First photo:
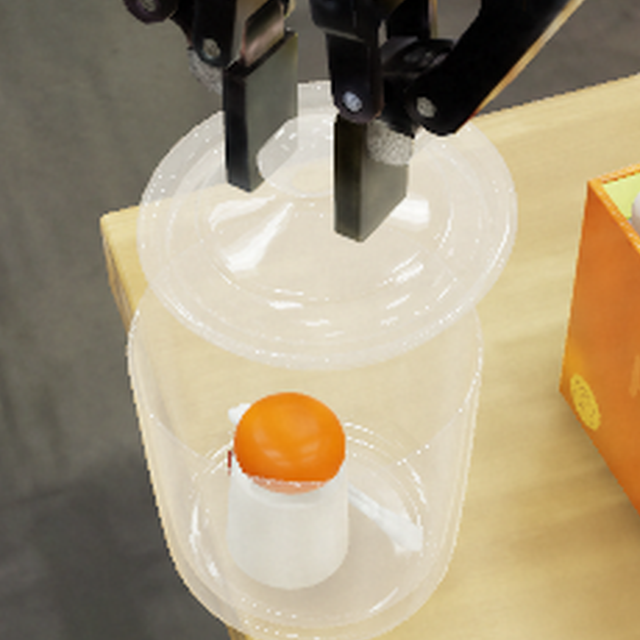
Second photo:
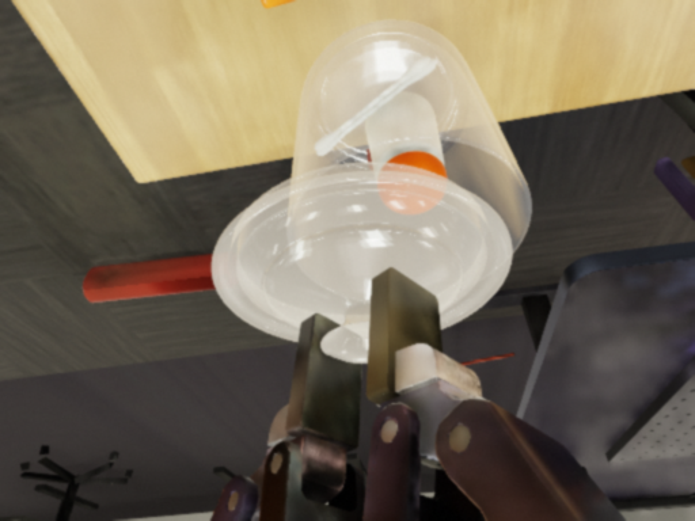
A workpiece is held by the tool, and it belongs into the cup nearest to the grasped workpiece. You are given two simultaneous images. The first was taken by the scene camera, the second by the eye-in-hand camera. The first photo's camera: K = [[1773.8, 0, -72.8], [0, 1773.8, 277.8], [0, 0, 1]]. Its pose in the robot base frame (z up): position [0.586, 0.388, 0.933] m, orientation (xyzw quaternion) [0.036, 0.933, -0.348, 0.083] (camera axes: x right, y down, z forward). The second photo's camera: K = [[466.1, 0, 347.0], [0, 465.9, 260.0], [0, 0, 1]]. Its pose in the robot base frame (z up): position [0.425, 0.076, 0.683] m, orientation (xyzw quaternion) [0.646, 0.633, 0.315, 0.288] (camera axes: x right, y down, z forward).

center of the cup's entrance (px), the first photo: [301, 340]
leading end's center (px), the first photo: [324, 241]
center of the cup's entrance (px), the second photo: [407, 236]
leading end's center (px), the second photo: [360, 255]
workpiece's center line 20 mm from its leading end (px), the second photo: [364, 307]
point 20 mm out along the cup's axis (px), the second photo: [415, 279]
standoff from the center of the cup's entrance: 1.58 cm
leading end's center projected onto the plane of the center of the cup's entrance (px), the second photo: [357, 221]
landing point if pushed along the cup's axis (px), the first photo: [325, 280]
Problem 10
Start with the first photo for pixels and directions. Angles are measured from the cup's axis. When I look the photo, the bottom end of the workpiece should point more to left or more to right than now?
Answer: left
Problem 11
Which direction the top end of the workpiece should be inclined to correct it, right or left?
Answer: It should be inclined to the right.
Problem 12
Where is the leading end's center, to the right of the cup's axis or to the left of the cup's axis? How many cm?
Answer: 0.65 cm right
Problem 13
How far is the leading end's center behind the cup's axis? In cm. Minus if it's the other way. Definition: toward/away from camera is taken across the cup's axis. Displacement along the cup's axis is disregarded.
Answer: 1.98
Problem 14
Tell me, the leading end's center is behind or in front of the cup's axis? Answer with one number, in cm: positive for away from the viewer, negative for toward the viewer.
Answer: 1.98
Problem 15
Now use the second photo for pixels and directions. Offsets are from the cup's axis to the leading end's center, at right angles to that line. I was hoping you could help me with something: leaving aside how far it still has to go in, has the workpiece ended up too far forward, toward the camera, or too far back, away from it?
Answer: forward
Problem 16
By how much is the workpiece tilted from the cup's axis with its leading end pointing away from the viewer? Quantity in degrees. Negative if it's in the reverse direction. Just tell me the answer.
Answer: -4
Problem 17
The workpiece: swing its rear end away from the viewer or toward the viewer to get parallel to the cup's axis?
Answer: toward
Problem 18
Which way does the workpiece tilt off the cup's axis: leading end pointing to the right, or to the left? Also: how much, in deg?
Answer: 0°
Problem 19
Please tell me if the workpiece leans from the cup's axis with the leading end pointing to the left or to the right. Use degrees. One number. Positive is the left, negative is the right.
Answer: 0
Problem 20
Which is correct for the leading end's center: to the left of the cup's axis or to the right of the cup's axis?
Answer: left
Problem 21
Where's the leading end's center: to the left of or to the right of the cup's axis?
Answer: left
